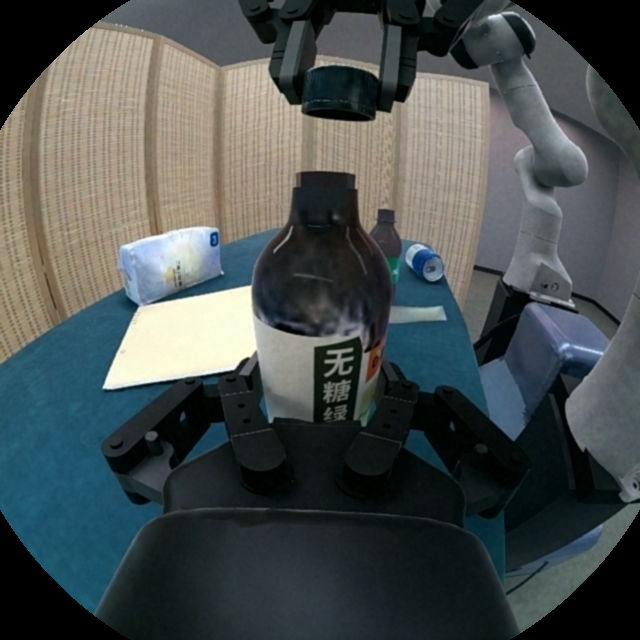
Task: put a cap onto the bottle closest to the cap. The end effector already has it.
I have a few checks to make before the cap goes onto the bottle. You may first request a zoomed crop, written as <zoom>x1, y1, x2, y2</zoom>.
<zoom>280, 40, 460, 220</zoom>
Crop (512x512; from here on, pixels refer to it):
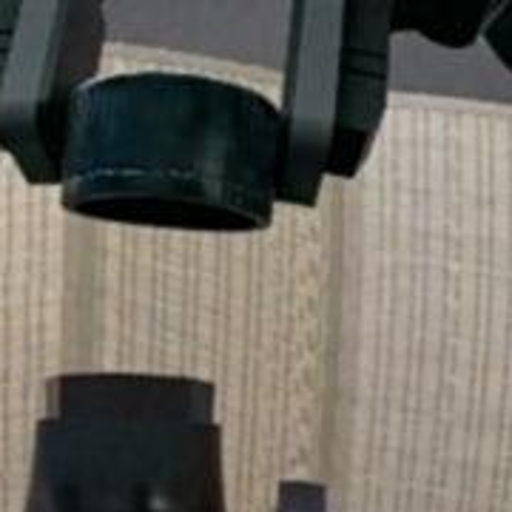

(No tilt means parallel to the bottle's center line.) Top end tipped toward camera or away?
toward

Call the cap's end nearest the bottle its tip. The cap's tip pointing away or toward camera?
away

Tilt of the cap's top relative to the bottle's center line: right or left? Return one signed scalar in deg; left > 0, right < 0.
-3

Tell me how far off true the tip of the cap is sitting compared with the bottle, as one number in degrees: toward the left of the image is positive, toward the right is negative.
3°

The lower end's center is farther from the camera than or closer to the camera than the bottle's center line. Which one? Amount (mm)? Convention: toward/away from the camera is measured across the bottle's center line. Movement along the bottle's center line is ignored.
Can't tell exactly from this view: probably between 9.0 mm closer and 16.0 mm farther. I'd look again from closer, or from another side.
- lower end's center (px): [165, 214]
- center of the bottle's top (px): [130, 378]
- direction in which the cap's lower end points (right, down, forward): [-0.08, 0.81, 0.58]
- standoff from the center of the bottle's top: 25.6 mm
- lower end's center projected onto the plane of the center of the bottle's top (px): [159, 379]
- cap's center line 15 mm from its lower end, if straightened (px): [168, 127]
